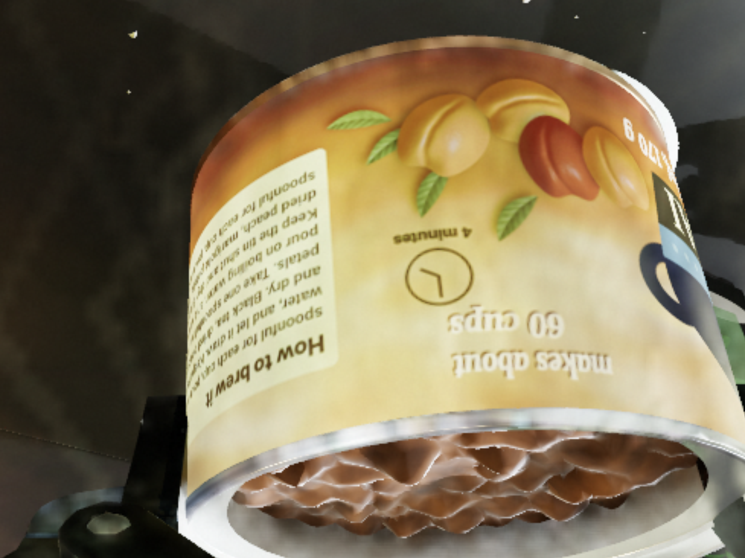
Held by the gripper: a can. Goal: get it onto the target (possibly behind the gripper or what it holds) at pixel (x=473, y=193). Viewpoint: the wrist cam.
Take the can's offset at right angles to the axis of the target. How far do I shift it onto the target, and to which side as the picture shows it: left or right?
9.3 mm to the right

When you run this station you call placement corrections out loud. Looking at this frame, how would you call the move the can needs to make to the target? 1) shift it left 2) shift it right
2

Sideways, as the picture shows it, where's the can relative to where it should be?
Too far left
